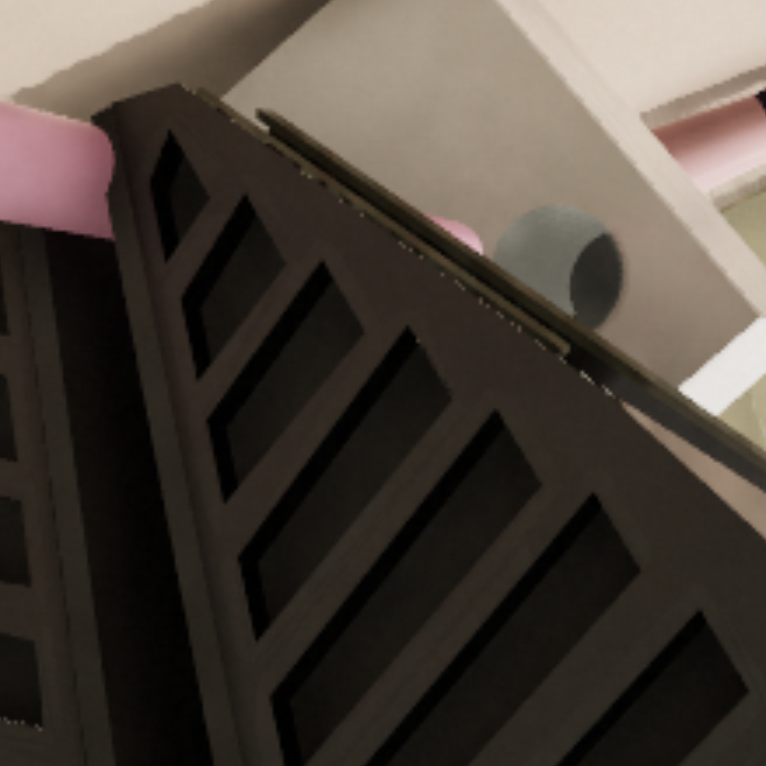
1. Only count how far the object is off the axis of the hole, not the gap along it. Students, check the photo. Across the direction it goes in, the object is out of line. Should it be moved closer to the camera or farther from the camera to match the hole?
Closer
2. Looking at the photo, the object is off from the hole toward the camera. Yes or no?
No
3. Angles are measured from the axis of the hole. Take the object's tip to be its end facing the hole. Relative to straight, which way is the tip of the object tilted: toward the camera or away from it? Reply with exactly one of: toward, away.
toward
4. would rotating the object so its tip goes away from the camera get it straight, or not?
yes
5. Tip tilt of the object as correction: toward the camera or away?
As correction, the tip should be tilted 6° away from the camera.
